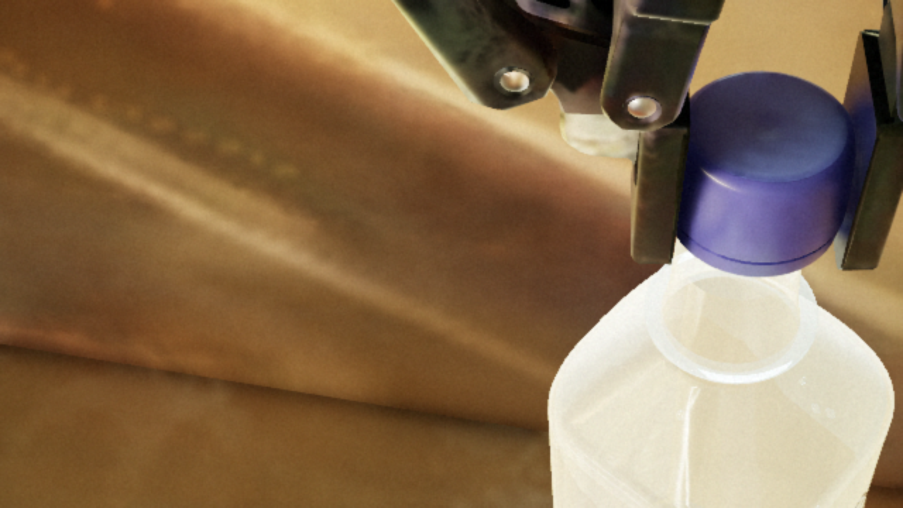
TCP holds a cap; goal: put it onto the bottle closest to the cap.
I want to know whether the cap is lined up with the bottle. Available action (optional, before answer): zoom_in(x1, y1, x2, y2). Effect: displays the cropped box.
zoom_in(583, 40, 903, 360)
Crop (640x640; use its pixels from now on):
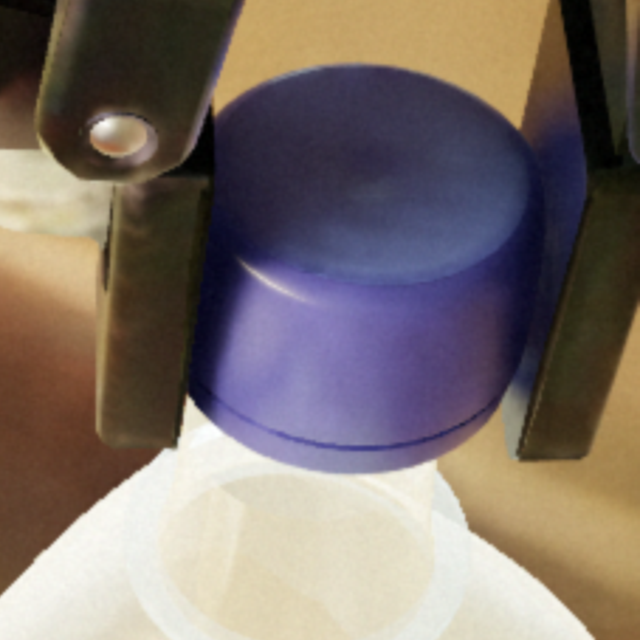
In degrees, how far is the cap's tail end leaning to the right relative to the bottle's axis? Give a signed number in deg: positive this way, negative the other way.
1
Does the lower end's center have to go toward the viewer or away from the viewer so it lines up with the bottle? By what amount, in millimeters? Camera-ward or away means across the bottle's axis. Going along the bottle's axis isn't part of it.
2.6 mm away
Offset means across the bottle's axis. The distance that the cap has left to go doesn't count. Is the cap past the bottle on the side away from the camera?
No
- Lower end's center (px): (337, 350)
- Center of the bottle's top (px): (310, 420)
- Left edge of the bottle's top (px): (183, 404)
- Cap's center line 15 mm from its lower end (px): (358, 230)
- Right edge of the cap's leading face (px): (510, 374)
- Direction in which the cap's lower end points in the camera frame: [0.07, 0.64, 0.77]
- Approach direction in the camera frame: [0.09, 0.63, 0.77]
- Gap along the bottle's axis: 12.9 mm
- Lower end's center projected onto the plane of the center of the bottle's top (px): (324, 444)
